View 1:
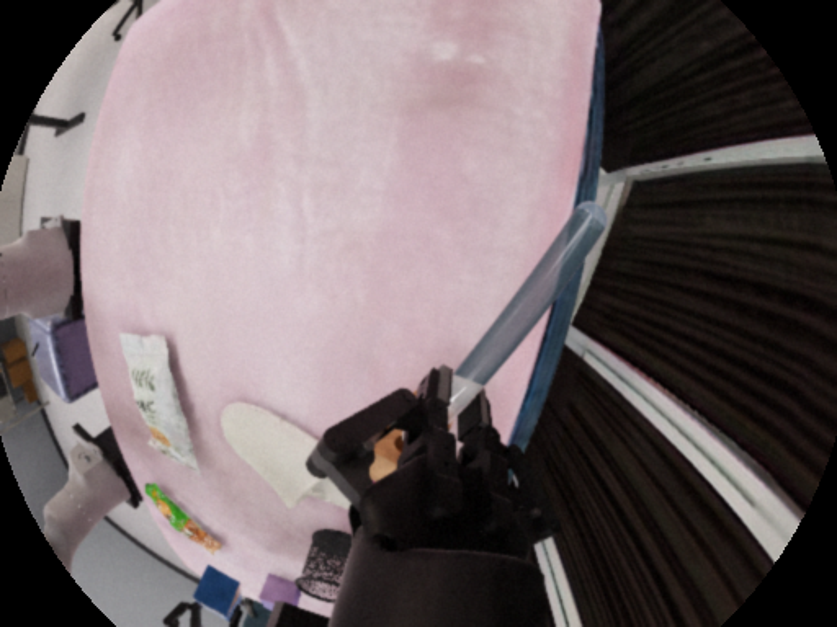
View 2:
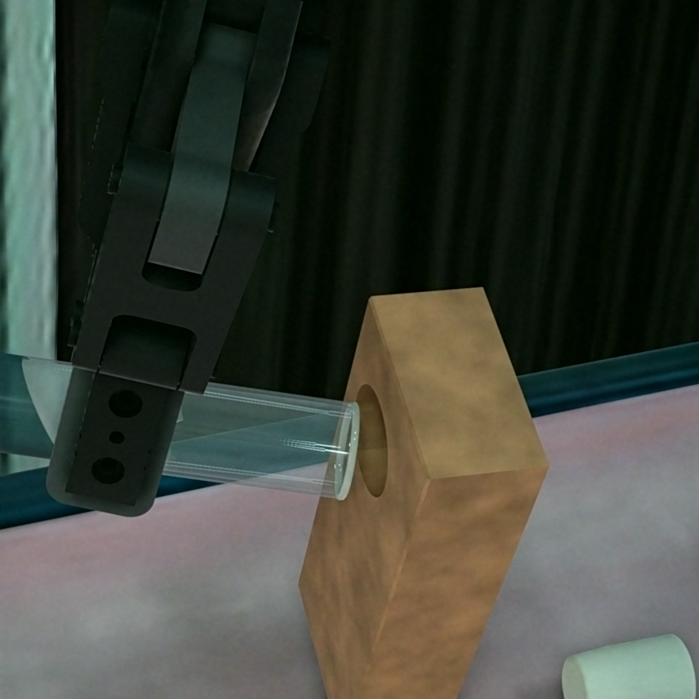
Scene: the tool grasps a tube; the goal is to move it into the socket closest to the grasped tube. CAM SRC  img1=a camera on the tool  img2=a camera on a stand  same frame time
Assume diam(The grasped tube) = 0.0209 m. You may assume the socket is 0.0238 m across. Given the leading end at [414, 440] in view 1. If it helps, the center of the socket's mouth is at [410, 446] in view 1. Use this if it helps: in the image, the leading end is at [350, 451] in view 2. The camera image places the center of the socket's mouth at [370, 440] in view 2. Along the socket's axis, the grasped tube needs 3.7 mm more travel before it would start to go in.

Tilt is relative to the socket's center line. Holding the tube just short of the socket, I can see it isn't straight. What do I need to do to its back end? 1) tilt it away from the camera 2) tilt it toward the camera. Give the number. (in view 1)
1

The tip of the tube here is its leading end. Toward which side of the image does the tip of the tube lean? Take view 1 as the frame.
Left

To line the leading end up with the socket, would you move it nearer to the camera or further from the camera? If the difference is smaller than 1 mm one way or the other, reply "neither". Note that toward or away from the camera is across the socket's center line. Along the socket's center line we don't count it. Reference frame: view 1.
nearer

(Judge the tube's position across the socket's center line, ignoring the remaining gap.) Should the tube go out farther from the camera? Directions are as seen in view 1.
No

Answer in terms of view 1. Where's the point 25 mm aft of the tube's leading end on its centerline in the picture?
[433, 419]

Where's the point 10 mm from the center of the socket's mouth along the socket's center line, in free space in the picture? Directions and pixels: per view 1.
[414, 436]

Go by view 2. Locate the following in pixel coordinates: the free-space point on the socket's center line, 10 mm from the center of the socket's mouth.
[324, 445]

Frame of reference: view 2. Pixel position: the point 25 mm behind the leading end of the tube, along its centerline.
[232, 434]

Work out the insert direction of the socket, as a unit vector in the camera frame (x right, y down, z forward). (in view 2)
[0.96, -0.09, 0.27]

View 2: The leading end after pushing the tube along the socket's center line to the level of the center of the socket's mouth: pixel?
[367, 449]

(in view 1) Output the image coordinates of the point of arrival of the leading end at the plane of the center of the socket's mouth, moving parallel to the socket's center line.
[412, 443]
